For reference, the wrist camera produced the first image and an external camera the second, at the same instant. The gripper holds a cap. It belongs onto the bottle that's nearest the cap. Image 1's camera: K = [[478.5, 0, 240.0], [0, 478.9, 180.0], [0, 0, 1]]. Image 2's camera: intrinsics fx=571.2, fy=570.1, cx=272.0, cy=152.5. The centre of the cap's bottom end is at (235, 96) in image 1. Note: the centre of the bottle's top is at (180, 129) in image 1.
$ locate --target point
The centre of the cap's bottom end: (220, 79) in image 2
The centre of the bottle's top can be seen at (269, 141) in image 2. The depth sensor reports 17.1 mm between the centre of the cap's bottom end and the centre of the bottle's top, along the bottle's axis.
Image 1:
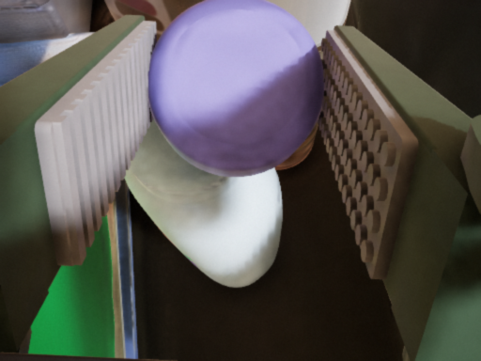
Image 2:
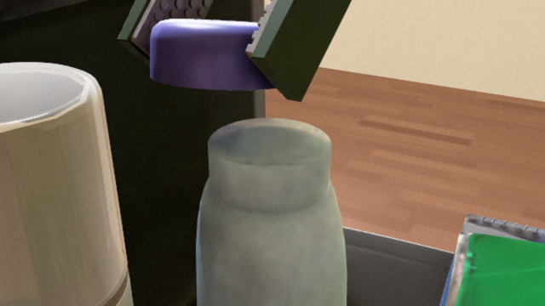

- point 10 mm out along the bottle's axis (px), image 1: (175, 114)
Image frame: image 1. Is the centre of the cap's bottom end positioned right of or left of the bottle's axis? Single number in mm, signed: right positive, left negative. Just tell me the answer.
16.8
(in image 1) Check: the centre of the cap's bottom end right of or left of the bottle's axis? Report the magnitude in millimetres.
16.8 mm right
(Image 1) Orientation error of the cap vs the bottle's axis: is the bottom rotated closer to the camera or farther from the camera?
farther
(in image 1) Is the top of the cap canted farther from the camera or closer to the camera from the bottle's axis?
closer
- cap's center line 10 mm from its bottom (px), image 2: (221, 46)
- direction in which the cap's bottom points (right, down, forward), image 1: [-0.03, 0.10, 0.99]
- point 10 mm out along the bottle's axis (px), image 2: (269, 111)
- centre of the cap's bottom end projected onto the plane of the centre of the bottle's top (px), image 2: (222, 130)
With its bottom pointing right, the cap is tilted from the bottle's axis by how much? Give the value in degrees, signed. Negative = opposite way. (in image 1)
-1
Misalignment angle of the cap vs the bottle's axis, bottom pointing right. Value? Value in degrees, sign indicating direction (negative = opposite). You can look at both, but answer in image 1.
-1
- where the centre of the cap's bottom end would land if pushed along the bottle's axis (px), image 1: (238, 123)
